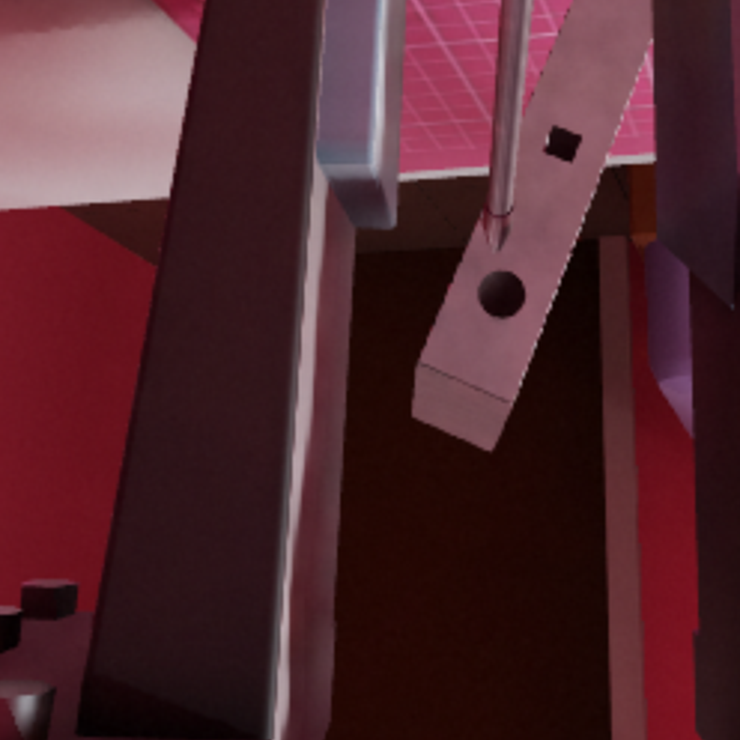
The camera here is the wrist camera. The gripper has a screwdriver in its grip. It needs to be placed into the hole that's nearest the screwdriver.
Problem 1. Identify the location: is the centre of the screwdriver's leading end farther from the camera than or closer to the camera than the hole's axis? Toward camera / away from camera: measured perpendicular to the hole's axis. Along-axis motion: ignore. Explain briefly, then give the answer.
Leading end at x=495, y=246, hole at x=501, y=294
Gap along the axis ≈ 15.7 mm
Pushed straight in, it lands at x=488, y=277
Its miss has a component of 12.5 px farther from the camera
Scale that way ≈ 6.34 px/mm
Offset = 12.5 / 6.34 = 2.0 mm
=> Farther
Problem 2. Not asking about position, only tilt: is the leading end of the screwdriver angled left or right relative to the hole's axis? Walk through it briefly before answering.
Leading end at x=495, y=246
50 mm back along its center line: x=506, y=93
If it were straight, that would be at x=530, y=107
The difference has a component of 26.5 px left
At about 8.93 px/mm, that's 26.5 / 8.93 = 3.0 mm
Its back end leans asin(3.0 / 50) = 3° that way, so its leading end points right
=> Right
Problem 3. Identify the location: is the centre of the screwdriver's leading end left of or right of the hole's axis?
Left
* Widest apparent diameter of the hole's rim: 49 px
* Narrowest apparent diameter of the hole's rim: 47 px
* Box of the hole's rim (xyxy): [477, 270, 525, 318]
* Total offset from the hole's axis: 3.4 mm
